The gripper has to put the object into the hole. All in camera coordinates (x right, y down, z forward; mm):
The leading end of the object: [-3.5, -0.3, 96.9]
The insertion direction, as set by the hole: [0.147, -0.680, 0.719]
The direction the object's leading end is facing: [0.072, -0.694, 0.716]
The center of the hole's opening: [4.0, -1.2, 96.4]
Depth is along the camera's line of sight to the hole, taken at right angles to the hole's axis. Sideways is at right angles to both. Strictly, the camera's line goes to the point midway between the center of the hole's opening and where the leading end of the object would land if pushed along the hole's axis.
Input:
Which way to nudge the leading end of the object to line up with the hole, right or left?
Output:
Right
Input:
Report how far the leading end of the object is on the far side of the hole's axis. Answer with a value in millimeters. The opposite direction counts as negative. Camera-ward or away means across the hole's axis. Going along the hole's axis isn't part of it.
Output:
2.1
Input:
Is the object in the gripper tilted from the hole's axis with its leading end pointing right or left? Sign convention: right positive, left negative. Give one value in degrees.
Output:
-4.4
